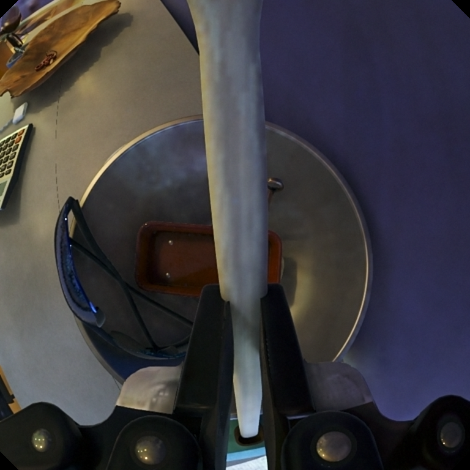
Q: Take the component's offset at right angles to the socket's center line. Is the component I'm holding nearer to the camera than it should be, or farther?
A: It's farther than it should be.
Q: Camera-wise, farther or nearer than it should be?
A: Farther
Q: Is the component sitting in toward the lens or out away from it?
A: out
